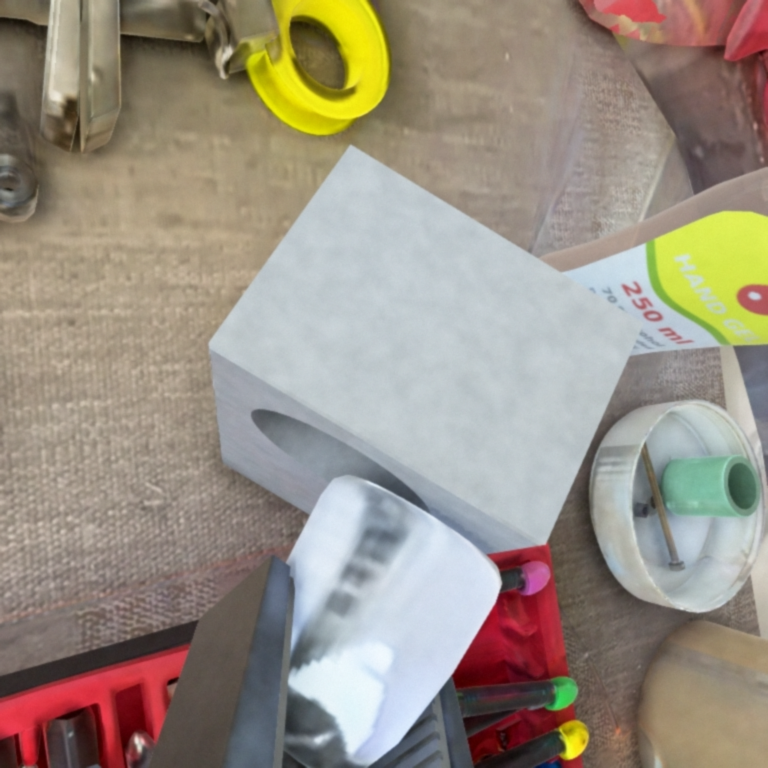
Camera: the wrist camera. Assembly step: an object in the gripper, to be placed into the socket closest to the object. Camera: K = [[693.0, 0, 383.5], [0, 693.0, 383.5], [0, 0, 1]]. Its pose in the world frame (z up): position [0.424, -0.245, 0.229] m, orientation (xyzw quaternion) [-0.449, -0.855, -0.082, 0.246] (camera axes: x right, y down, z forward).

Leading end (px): (420, 524)
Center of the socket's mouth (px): (339, 466)
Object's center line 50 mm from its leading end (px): (293, 739)
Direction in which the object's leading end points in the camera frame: [0.52, -0.80, 0.28]
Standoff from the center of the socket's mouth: 1 mm
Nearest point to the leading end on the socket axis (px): (336, 472)
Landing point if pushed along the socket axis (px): (422, 518)
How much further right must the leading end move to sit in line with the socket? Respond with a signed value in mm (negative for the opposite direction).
-22
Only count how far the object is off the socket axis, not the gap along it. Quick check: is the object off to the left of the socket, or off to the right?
It's off to the right.
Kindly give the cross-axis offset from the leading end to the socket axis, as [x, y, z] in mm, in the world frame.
[0.0, -21.0, -6.2]
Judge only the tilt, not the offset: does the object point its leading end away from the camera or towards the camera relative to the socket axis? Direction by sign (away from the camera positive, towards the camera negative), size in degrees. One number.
-4
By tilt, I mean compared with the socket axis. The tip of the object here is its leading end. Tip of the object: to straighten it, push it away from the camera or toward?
Away
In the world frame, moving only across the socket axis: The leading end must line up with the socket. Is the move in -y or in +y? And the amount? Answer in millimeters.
-y, 21 mm
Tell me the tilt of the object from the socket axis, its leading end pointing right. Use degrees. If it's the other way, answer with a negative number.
3
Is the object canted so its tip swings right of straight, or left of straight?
Right
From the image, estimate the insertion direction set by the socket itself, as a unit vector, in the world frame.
[-1.00, 0.00, 0.00]
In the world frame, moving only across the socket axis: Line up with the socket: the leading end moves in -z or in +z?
-z
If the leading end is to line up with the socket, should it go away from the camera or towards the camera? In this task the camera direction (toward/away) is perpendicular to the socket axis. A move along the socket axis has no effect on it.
Towards
